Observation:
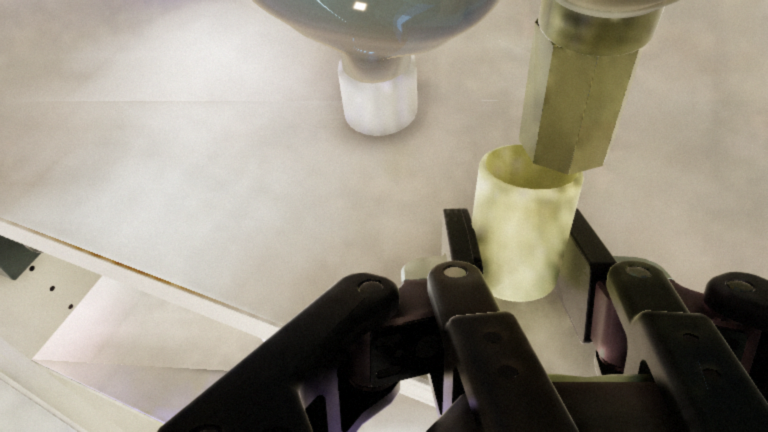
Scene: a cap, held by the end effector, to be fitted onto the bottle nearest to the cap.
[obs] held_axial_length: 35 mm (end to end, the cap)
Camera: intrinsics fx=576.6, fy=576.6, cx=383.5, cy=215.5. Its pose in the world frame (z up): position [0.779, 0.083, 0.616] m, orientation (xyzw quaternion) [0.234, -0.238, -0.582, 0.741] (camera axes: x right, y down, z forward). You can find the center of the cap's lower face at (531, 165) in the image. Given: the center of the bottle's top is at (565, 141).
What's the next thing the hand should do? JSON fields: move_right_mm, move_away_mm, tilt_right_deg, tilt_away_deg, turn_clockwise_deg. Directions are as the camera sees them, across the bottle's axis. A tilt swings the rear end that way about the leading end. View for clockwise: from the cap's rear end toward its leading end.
{"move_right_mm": 6.6, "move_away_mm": 0.5, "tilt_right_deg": -1, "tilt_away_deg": 17, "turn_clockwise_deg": 0}
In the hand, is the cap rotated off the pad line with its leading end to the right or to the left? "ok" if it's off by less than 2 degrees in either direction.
ok
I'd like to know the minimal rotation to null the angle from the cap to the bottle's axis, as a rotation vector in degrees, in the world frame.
[7, -15, 0]
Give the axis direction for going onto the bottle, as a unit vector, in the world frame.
[0.00, 0.00, -1.00]
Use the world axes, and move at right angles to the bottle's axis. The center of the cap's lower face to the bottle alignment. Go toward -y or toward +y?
-y
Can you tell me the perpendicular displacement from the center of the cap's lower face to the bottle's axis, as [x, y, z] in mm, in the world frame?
[2.8, -6.0, 0.0]
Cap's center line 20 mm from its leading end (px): (520, 232)
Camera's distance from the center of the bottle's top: 13.9 cm
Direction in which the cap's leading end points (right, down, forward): [-0.01, -0.82, -0.57]
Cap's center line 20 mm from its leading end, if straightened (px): (522, 216)
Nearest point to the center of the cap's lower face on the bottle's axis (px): (559, 168)
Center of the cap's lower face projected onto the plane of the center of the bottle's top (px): (535, 138)
